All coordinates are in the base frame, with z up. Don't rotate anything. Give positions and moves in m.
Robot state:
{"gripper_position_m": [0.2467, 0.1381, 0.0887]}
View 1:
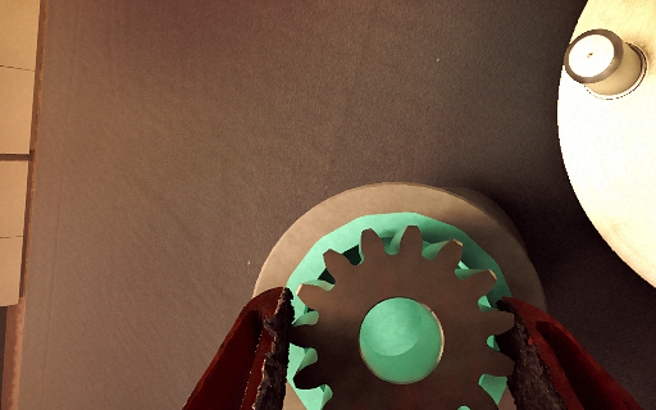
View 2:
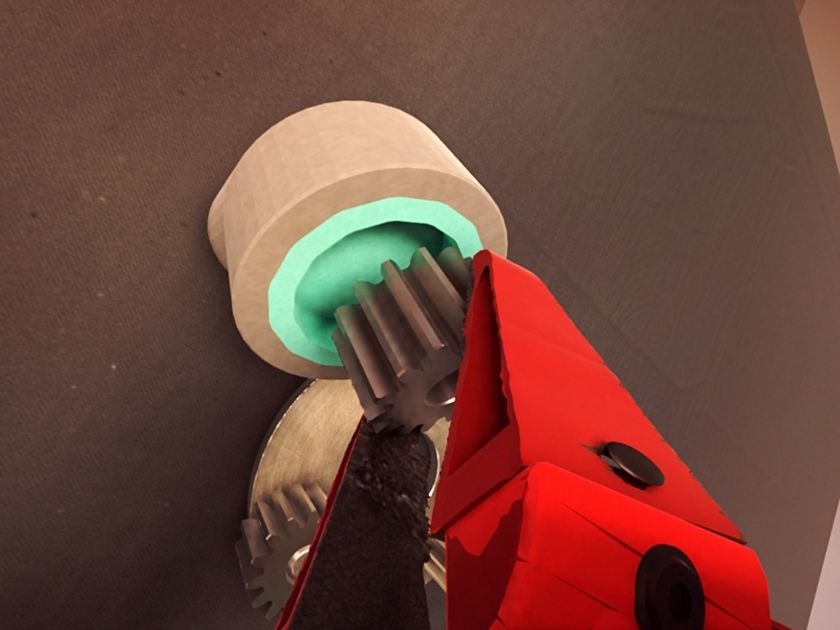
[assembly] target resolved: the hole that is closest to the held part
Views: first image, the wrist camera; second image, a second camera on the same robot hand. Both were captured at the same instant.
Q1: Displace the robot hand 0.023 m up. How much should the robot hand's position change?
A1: [0.0000, 0.0000, 0.0230]
